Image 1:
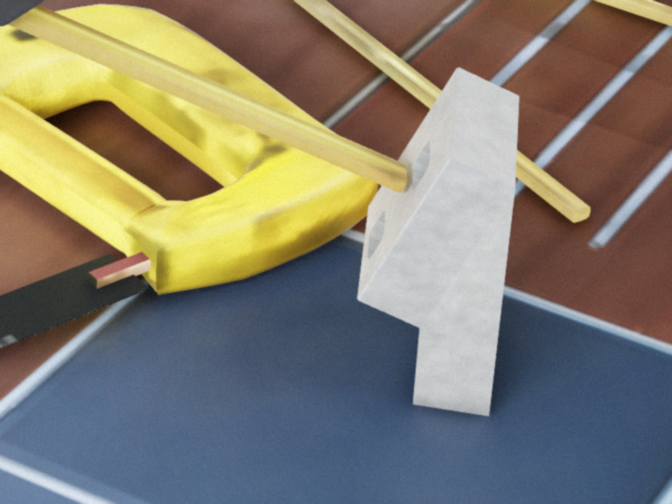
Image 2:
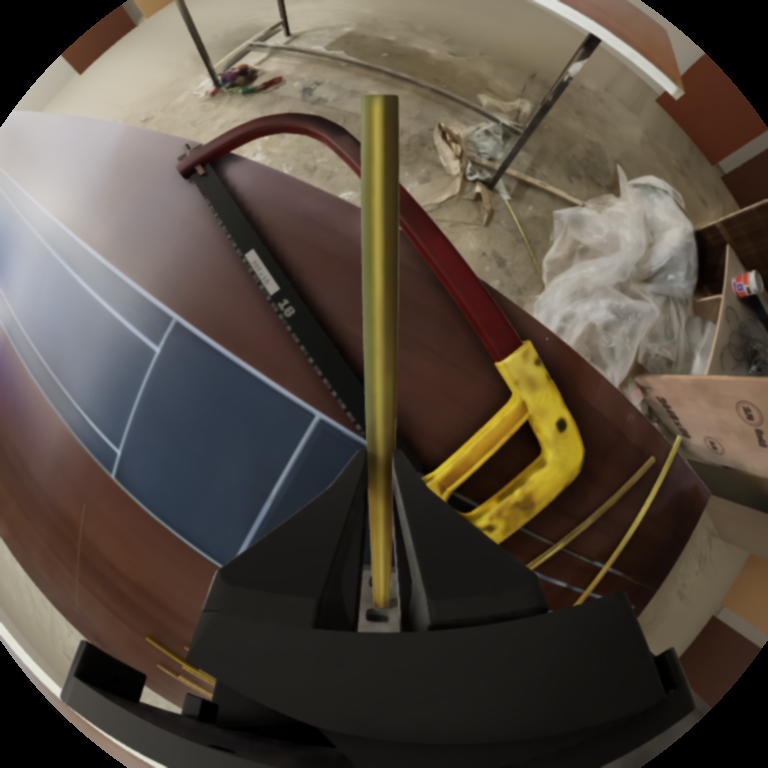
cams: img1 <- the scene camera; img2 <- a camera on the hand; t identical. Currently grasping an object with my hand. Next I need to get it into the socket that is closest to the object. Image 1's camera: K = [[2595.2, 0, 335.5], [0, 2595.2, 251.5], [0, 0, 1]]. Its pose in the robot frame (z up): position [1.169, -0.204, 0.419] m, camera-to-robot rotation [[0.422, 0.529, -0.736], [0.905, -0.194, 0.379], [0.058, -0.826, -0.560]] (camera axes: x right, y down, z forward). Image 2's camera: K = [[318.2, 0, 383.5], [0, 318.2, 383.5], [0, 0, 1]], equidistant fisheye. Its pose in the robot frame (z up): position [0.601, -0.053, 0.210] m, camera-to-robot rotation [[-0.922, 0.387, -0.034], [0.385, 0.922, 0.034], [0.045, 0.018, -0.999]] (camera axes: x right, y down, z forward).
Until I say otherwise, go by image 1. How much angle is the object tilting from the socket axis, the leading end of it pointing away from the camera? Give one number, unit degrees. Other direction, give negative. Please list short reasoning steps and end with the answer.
Leading end at [402, 178]
50 mm back along its center line: [237, 107]
If it were straight, that would be at [235, 101]
The difference has a component of 3.1 px nearer to the camera
At about 0.57 px/mm, that's 3.1 / 0.57 = 5.4 mm
Its rear end leans asin(5.4 / 50) = 6° that way, so its leading end points further from the camera
=> 6
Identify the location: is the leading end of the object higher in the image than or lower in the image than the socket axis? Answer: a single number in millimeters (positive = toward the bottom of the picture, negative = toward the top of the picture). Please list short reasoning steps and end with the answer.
Leading end at [402, 178], socket at [421, 165]
Gap along the axis ≈ 2.1 mm
Pushed straight in, it lands at [409, 181]
Its miss has a component of 19.8 px toward the bottom of the picture
Scale that way ≈ 3.72 px/mm
Offset = 19.8 / 3.72 = 5.3 mm
=> 5.3
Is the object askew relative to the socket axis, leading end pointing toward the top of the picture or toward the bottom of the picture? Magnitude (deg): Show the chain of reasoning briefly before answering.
Leading end at [402, 178]
50 mm back along its center line: [237, 107]
If it were straight, that would be at [235, 101]
The difference has a component of 4.4 px toward the bottom of the picture
At about 3.78 px/mm, that's 4.4 / 3.78 = 1.2 mm
Its rear end leans asin(1.2 / 50) = 1° that way, so its leading end points toward the top of the picture
=> 1° up
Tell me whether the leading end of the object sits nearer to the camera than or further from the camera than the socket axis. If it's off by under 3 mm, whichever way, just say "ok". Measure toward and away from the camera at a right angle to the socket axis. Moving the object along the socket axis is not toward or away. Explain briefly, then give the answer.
Image 1: leading end at [402, 178], socket at [421, 165]
Image 2: leading end at [381, 604], socket at [378, 615]
Let g be the gap along the axis, d the offset away from image 1's camera, and s the offset downward in image 1
s ≈ 5.3 mm
In image 1 it looks 3.2 mm out along the axis: 0.97 g + 0.22 d = 3.2
In image 2 it looks 0.3 mm across the axis (right is positive): 0.75 d - 0.66 s = 0.3
Solving: g = 2.2 mm, d = 5.1 mm
=> Further
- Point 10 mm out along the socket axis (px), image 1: [388, 150]
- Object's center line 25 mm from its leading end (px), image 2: [381, 588]
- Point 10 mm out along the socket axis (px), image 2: [379, 609]
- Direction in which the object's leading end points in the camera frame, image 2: [0.00, 0.90, 0.44]
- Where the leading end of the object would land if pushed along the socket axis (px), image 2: [380, 606]
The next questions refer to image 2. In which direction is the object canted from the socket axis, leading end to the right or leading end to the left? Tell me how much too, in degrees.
6° right
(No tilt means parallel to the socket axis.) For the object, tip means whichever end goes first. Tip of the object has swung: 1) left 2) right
2
